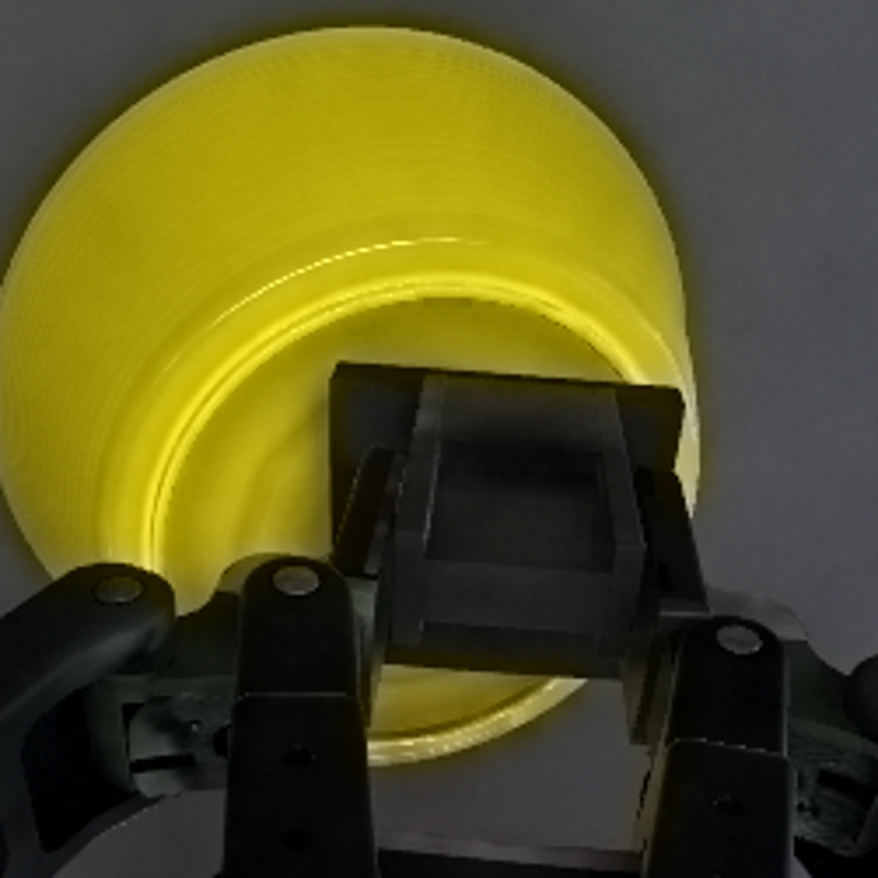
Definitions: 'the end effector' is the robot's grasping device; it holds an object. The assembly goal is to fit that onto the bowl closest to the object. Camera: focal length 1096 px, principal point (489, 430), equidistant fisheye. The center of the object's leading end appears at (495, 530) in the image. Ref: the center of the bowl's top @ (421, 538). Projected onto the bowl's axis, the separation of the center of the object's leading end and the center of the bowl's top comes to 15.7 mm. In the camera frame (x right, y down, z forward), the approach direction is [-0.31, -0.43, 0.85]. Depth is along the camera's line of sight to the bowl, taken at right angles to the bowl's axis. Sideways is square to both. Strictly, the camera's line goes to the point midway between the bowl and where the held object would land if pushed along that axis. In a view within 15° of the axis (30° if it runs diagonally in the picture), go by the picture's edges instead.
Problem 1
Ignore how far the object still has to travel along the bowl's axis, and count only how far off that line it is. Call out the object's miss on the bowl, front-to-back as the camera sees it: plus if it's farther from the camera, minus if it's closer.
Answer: -5 mm

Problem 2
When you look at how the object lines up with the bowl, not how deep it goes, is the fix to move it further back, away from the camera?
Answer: Yes
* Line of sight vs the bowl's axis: 35 degrees
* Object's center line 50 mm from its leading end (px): (488, 707)

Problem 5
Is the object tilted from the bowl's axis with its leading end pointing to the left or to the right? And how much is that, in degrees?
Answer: Right, 17 degrees
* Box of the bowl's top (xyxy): [108, 235, 697, 767]

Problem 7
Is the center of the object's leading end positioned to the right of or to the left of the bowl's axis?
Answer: Right

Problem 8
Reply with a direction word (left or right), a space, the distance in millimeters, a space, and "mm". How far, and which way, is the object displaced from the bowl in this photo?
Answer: right 13 mm

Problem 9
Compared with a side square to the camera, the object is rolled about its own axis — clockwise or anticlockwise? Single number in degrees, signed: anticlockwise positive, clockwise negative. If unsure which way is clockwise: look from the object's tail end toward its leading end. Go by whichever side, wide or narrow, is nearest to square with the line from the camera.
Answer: -2

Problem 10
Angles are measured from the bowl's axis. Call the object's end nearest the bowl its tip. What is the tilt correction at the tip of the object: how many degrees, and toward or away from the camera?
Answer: 10° toward the camera

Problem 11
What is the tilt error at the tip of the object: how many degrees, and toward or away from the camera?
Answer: 10° away from the camera
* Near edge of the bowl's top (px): (273, 281)
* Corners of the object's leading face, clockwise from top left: (336, 360), (680, 386), (632, 674), (334, 652)
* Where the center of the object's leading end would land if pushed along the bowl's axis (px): (469, 488)
